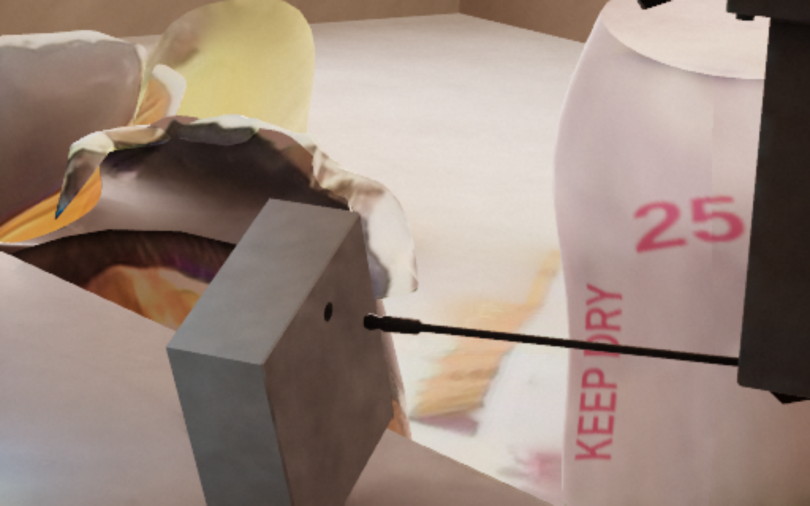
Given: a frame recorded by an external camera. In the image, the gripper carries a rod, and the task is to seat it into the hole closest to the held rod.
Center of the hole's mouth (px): (328, 312)
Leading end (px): (364, 321)
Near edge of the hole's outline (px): (324, 311)
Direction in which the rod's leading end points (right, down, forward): [-0.93, -0.09, 0.36]
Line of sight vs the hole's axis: 67°
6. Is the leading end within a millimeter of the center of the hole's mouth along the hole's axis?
No
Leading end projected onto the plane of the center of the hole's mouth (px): (339, 316)
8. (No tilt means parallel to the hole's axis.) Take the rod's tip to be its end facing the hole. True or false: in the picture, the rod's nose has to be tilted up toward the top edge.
True
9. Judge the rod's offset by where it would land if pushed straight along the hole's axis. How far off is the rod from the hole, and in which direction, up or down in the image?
0.7 mm down
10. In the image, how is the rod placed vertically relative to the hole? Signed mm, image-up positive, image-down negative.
-0.7 mm
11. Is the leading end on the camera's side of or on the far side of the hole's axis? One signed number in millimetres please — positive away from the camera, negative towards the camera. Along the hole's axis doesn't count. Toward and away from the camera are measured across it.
7.1
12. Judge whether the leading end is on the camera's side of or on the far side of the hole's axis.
Far side
